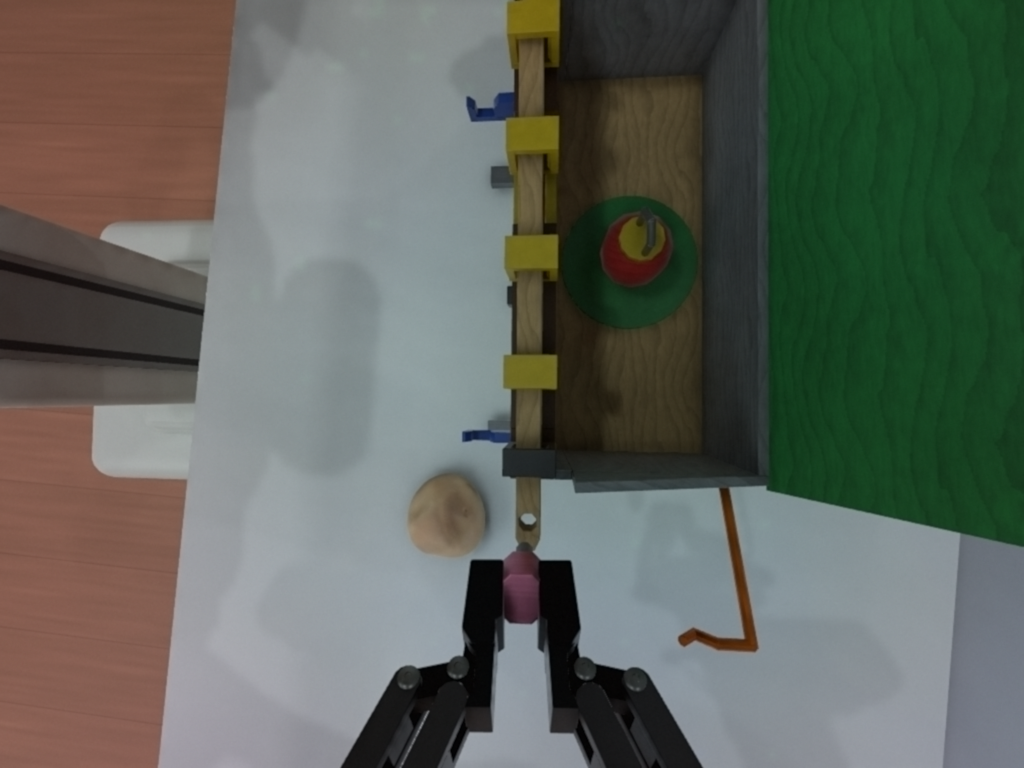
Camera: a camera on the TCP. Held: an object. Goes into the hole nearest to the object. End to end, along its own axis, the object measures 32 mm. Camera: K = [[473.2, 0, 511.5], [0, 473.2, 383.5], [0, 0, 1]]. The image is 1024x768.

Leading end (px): (524, 545)
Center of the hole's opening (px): (527, 522)
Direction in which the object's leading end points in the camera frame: [0.06, -0.07, 1.00]
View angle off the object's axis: 22.7°
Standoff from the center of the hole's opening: 27 mm
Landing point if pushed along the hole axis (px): (529, 521)
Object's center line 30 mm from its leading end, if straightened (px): (517, 584)
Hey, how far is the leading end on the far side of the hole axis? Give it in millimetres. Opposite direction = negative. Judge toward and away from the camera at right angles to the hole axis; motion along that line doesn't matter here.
0
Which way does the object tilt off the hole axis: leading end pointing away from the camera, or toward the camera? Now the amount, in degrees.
Toward, 4.7°
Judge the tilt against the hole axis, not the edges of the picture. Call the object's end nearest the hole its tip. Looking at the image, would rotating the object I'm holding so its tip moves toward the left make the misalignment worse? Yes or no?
Yes
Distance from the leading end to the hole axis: 1 mm
